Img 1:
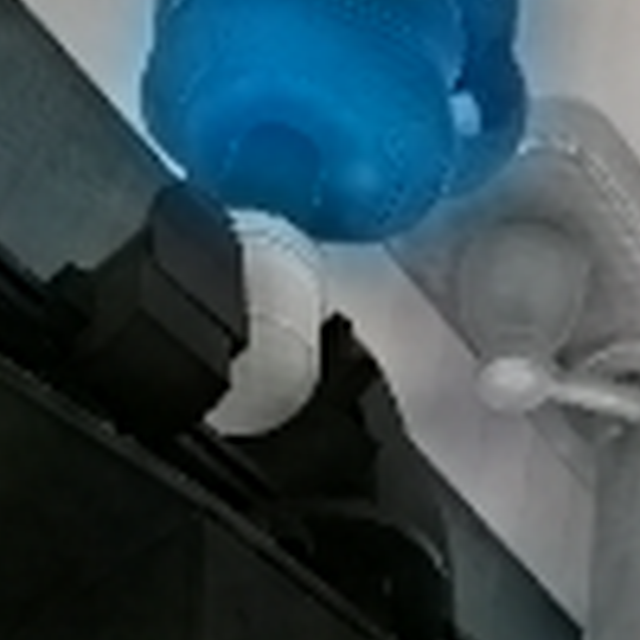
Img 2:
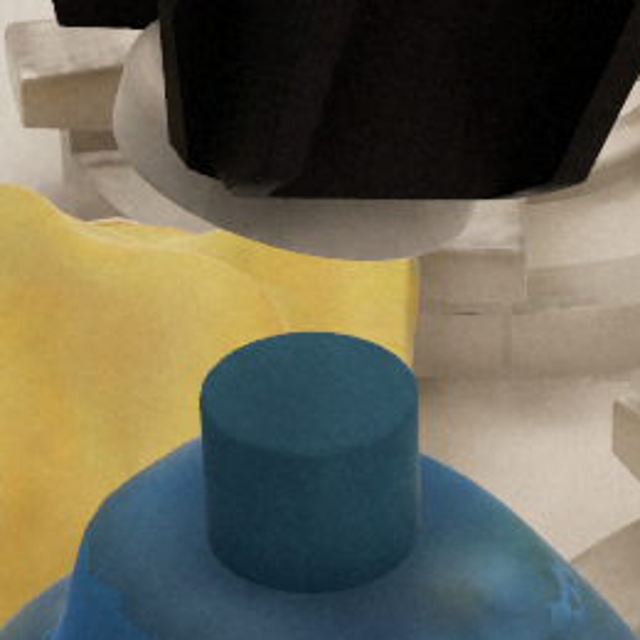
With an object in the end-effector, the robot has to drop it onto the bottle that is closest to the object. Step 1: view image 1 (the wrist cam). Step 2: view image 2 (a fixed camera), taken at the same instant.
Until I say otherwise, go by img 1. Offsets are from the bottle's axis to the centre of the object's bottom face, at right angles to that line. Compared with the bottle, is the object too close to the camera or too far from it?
Too far

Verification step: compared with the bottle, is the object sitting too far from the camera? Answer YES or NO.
YES

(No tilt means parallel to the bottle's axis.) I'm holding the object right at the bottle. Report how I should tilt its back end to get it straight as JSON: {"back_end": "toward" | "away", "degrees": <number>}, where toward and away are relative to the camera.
{"back_end": "away", "degrees": 12}

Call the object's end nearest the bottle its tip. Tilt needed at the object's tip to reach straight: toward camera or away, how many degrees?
Toward, 12°

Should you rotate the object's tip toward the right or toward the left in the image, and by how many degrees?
Toward the right, 11°
